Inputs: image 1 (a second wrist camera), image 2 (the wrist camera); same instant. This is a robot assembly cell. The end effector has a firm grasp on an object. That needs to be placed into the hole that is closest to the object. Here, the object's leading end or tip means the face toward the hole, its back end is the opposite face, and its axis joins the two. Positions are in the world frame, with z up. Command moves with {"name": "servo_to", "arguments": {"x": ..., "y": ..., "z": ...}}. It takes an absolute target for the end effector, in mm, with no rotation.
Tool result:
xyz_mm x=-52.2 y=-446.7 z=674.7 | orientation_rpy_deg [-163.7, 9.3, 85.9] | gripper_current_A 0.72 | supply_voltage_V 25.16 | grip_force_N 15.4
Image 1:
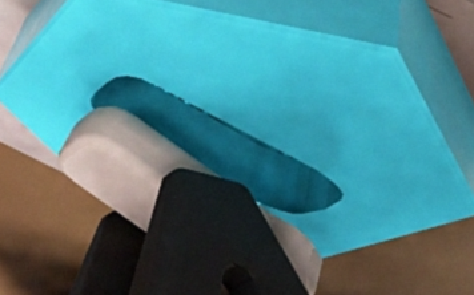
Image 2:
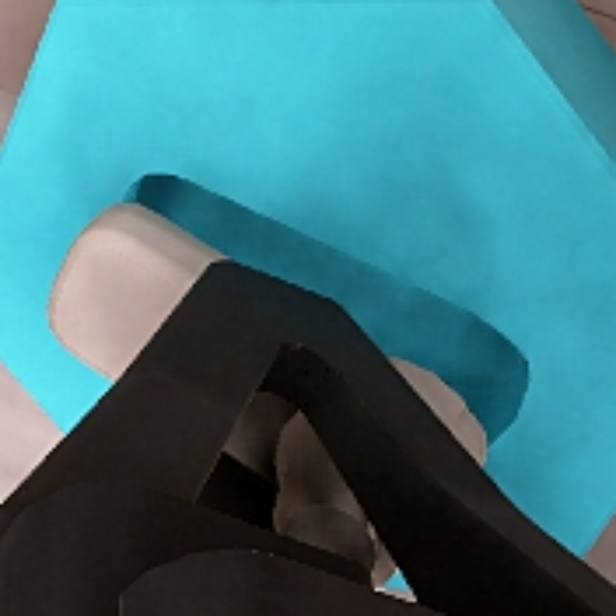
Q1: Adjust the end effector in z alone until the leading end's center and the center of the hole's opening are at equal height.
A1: {"name": "servo_to", "arguments": {"x": -52.2, "y": -446.7, "z": 666.1}}
